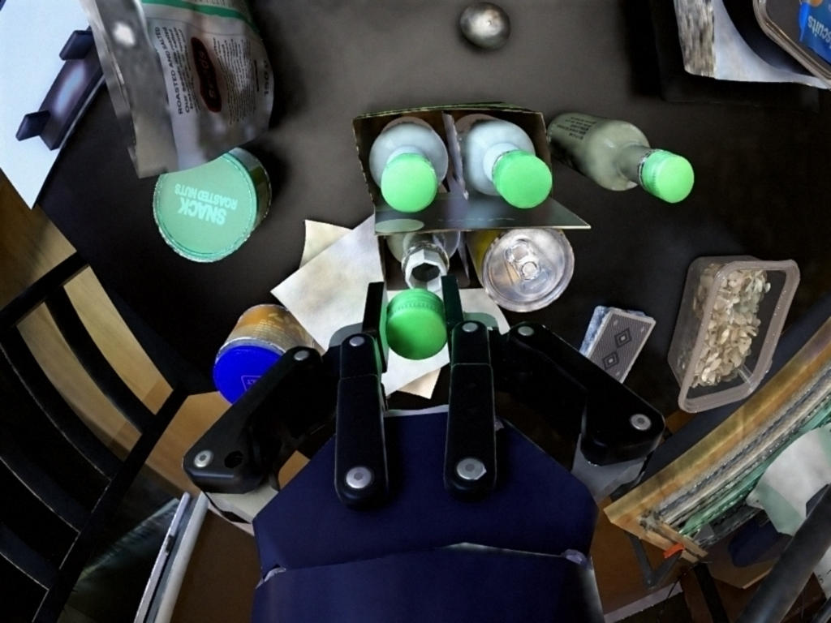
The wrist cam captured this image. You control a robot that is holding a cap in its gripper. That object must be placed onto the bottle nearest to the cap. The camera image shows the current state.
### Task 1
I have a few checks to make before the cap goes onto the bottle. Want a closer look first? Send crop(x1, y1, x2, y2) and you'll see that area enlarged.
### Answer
crop(370, 250, 490, 370)
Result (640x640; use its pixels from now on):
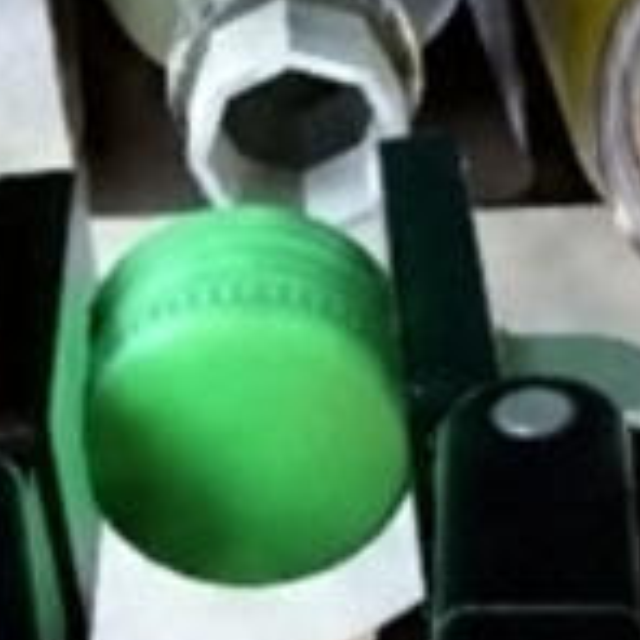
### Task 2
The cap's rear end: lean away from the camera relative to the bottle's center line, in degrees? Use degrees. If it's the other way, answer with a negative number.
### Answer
0.4
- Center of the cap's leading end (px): [246, 340]
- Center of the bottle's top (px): [299, 150]
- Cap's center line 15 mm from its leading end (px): [249, 443]
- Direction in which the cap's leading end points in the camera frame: [-0.01, -0.50, 0.87]
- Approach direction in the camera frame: [-0.01, -0.50, 0.87]
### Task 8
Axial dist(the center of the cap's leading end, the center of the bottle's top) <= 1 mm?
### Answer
No
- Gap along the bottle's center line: 35.0 mm
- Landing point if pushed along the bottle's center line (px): [242, 152]
